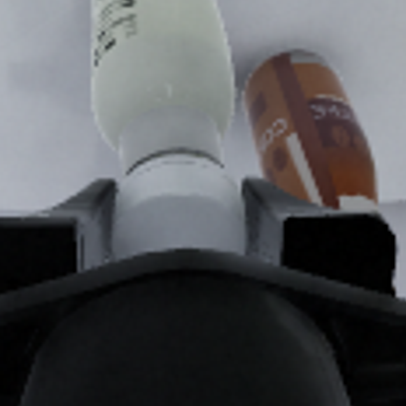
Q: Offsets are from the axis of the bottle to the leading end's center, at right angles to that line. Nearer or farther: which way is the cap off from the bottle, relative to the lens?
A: Nearer
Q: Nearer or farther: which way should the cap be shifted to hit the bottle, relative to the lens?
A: Farther
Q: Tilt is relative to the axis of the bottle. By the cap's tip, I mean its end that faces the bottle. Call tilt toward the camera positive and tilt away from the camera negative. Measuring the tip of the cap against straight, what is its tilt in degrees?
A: -15.8°
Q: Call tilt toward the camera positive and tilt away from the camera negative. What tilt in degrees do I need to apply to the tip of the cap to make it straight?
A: +15.8°
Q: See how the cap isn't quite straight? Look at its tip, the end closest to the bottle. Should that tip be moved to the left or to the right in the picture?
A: Left
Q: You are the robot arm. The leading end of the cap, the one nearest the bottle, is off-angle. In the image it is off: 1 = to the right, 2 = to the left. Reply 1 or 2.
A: 1
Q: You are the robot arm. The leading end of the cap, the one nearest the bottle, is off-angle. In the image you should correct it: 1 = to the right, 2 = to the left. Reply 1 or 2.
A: 2
